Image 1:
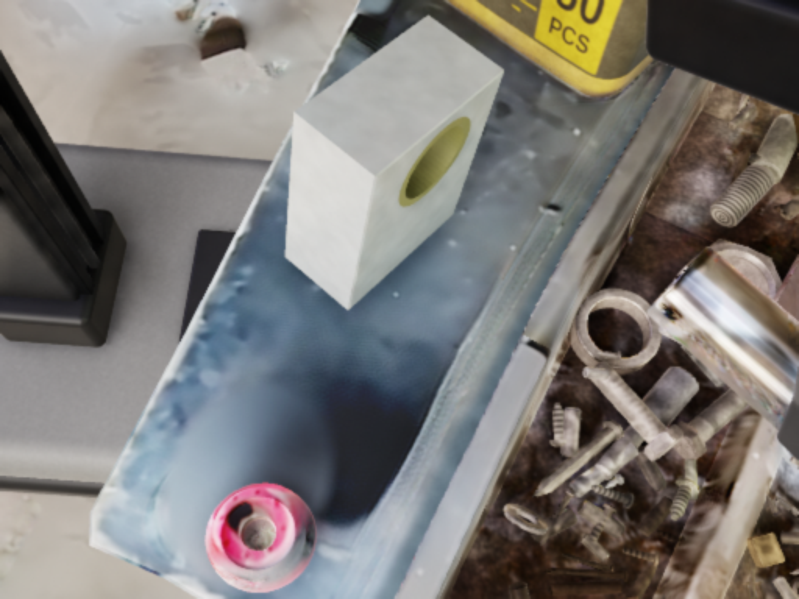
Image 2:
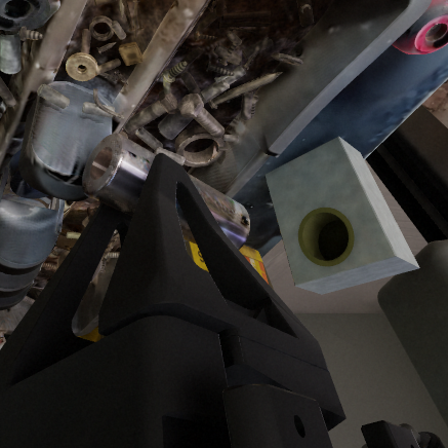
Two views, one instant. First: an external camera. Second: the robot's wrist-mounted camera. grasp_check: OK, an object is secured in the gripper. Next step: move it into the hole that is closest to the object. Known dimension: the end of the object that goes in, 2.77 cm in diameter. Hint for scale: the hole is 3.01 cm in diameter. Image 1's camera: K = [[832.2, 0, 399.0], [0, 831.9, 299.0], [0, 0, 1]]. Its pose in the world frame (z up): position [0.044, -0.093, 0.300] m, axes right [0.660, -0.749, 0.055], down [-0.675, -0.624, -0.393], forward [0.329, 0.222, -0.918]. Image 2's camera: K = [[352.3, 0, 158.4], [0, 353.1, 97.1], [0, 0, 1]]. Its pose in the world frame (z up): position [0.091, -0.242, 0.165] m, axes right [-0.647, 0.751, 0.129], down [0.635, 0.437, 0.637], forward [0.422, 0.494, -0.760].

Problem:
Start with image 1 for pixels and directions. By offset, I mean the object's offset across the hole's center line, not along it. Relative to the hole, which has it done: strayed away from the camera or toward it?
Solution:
toward
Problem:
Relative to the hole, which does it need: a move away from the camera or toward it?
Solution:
away
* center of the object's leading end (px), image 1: [676, 279]
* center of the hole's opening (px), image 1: [435, 162]
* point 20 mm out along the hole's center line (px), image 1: [481, 198]
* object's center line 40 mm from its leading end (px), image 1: [782, 369]
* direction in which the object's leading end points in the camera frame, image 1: [-0.72, -0.67, 0.20]
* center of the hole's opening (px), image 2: [324, 235]
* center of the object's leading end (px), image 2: [228, 228]
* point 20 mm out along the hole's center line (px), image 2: [307, 227]
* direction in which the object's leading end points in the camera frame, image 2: [0.73, 0.49, 0.48]
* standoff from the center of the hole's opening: 84.4 mm
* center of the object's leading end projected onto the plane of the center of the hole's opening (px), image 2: [316, 262]
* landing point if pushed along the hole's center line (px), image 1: [463, 119]
